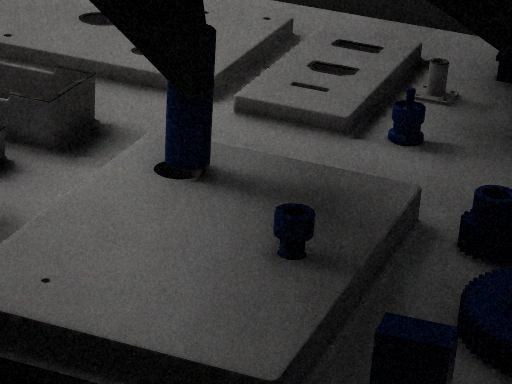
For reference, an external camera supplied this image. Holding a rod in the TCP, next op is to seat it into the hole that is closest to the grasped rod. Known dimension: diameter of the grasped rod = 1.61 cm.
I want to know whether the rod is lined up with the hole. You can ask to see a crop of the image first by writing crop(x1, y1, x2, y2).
crop(130, 80, 240, 190)
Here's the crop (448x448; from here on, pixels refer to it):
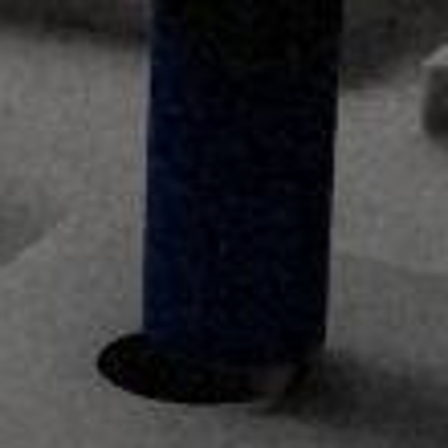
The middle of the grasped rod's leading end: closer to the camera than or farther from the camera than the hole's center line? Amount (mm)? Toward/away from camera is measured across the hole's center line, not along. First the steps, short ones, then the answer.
Leading end at (233, 333), hole at (195, 364)
Gap along the axis ≈ 2.7 mm
Pushed straight in, it lands at (232, 363)
Its miss has a component of 3.9 px farther from the camera
Scale that way ≈ 4.5 px/mm
Offset = 3.9 / 4.5 = 0.9 mm
Answer: farther, 0.9 mm
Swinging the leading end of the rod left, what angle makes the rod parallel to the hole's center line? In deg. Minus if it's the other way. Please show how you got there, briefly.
Leading end at (233, 333)
20 mm back along its center line: (242, 118)
If it were straight, that would be at (245, 117)
The difference has a component of 2.6 px left
At about 11.76 px/mm, that's 2.6 / 11.76 = 0.2 mm
Its top leans asin(0.2 / 20) = 1° that way, so its leading end points right
Answer: 1
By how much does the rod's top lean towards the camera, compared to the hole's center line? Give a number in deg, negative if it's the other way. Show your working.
Leading end at (233, 333)
20 mm back along its center line: (242, 118)
If it were straight, that would be at (245, 117)
The difference has a component of 0.9 px closer to the camera
At about 4.14 px/mm, that's 0.9 / 4.14 = 0.2 mm
Its top leans asin(0.2 / 20) = 1° that way, so its leading end points farther from the camera
Answer: 1
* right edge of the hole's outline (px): (293, 370)
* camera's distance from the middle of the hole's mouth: 51.7 cm
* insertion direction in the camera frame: [-0.07, 0.91, 0.40]
